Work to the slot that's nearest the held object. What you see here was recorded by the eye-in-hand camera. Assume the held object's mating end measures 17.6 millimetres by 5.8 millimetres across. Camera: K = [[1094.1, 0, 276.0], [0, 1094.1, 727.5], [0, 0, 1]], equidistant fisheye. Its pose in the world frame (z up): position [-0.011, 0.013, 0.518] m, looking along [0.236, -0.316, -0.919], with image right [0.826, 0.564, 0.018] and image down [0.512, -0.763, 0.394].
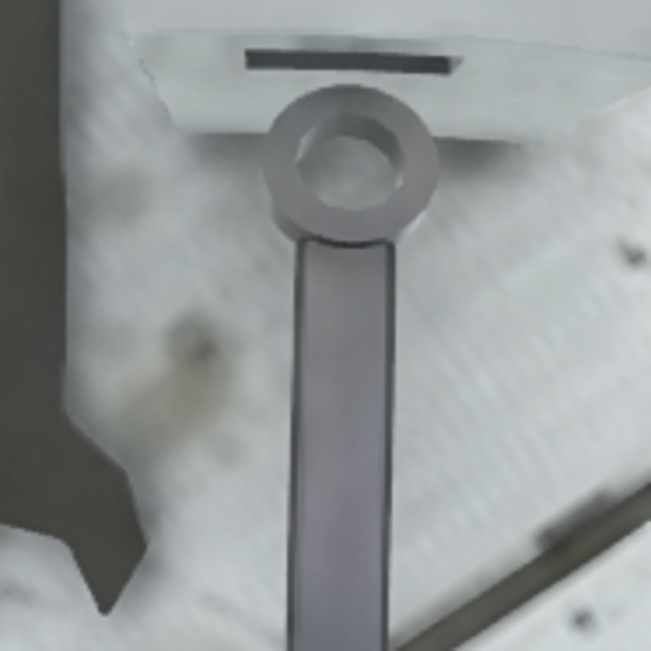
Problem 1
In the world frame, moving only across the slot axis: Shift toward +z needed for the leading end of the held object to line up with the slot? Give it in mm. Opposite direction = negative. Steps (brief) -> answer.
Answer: Move to the right ≈ 0.4 mm, along [0.83, 0.56, 0.08]
Move further from the camera ≈ 0.2 mm, along [0.07, 0.05, -1.00]
z: 0.4 × 0.08 + 0.2 × -1.0 = -0.2 mm
Final answer: -0.2
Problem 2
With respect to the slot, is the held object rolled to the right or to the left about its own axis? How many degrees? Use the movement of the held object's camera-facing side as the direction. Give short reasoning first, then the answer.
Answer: Across its leading end, its midline runs from [301, 94] to [396, 99]
Matched to the slot, that would run from [301, 95] to [396, 99]
So it's rolled about 1° to the right
Final answer: Right, 1°
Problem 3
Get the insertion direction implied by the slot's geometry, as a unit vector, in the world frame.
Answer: [-0.56, 0.83, 0.00]
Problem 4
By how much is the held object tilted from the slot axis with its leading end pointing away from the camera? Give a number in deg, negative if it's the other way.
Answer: 16
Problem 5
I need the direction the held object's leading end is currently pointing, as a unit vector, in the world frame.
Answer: [-0.53, 0.80, -0.28]
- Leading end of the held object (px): [348, 96]
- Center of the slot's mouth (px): [352, 61]
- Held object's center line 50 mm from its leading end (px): [346, 571]
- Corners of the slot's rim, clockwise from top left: [245, 50], [466, 58], [449, 75], [246, 69]
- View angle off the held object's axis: 64°
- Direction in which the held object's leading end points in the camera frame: [0.01, -0.99, -0.12]
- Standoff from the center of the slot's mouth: 3.9 mm
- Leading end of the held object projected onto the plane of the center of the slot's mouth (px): [349, 61]
